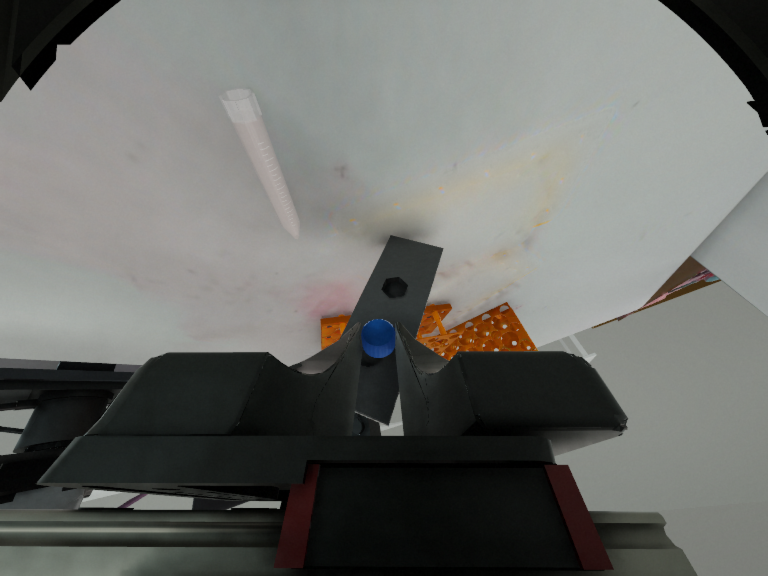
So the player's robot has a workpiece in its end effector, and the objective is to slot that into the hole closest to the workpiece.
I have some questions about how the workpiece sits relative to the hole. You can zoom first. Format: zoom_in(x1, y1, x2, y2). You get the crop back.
zoom_in(340, 310, 440, 410)
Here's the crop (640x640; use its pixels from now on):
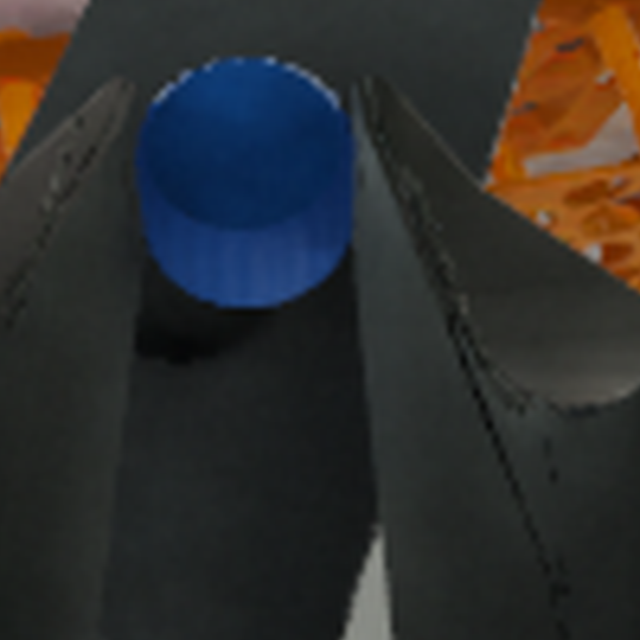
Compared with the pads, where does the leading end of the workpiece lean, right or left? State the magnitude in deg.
Right, 1 deg
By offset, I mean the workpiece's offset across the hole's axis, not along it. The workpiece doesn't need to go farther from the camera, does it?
Yes, it does.
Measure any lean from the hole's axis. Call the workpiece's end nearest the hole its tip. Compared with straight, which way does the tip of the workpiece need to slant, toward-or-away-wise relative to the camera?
Away from the camera
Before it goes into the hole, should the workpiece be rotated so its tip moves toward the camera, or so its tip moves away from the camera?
It should be rotated so its tip moves away from the camera.
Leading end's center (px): (249, 207)
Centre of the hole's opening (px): (184, 257)
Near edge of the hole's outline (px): (201, 360)
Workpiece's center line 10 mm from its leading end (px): (244, 154)
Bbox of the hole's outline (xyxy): [82, 160, 287, 362]
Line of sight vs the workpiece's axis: 29 deg
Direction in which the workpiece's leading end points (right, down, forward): [0.03, 0.67, 0.74]
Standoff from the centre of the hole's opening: 24.3 mm
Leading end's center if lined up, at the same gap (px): (167, 181)
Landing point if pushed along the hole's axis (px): (257, 281)
